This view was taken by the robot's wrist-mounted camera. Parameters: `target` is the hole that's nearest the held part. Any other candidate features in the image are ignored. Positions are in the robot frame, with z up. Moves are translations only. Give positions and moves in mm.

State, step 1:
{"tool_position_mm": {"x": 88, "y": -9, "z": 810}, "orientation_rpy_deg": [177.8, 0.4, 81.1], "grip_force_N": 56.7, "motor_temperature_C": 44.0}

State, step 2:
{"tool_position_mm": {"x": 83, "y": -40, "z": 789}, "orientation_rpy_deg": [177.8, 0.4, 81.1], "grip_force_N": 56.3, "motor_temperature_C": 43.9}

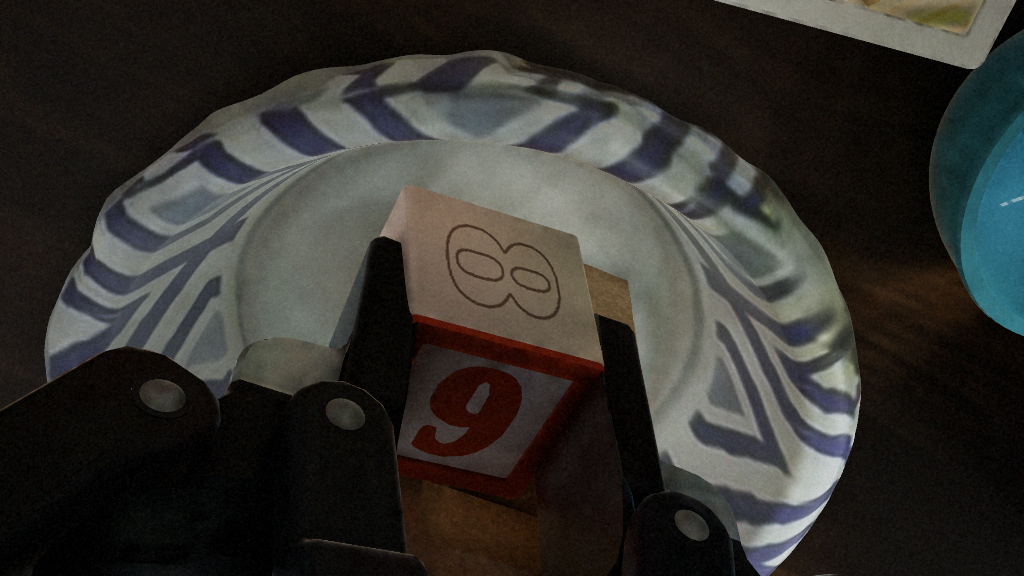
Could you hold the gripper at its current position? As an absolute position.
{"x": 83, "y": -40, "z": 789}
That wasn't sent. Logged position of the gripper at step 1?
{"x": 88, "y": -9, "z": 810}
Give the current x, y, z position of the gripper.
{"x": 83, "y": -40, "z": 789}
